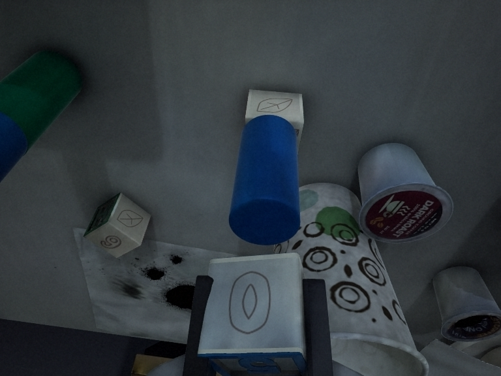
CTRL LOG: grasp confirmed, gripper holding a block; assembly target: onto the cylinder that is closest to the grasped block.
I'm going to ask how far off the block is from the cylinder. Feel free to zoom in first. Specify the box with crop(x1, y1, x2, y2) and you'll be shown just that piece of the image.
crop(140, 86, 430, 376)
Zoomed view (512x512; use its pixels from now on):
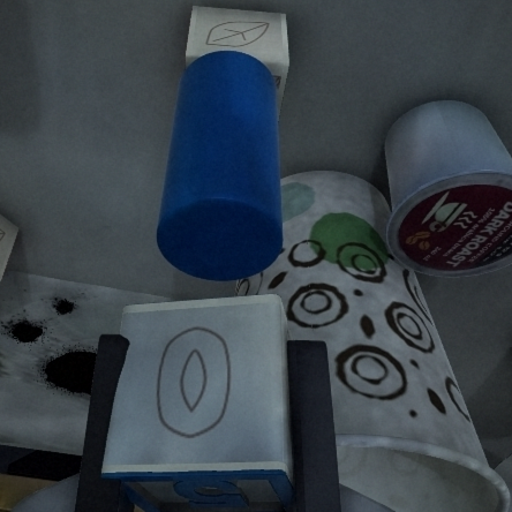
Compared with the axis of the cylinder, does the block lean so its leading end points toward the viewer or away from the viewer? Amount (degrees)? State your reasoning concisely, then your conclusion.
Leading end at (215, 334)
20 mm back along its center line: (212, 440)
If it were straight, that would be at (210, 433)
The difference has a component of 7.8 px away from the viewer
At about 2.6 px/mm, that's 7.8 / 2.6 = 3.0 mm
Its back end leans asin(3.0 / 20) = 9° that way, so its leading end points toward the viewer
=> Toward, 9°
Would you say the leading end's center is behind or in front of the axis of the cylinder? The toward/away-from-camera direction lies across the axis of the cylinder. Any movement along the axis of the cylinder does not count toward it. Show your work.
Leading end at (215, 334), cylinder at (219, 242)
Gap along the axis ≈ 26.4 mm
Pushed straight on, it lands at (220, 234)
Its miss has a component of 8.5 px toward the viewer
Scale that way ≈ 2.93 px/mm
Offset = 8.5 / 2.93 = 2.9 mm
=> In front
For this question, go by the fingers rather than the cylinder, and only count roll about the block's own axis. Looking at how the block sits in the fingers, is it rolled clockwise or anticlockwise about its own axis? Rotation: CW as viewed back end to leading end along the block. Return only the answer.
Anticlockwise
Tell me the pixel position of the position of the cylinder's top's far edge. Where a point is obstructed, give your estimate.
(217, 282)
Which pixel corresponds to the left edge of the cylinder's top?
(155, 239)
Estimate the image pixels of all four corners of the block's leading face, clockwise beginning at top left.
(120, 304), (279, 292), (299, 360), (165, 367)
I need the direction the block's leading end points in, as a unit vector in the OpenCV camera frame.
[0.05, -0.78, 0.62]
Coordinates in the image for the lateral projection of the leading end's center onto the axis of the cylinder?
(214, 342)
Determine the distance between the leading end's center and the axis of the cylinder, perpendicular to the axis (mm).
2.9 mm
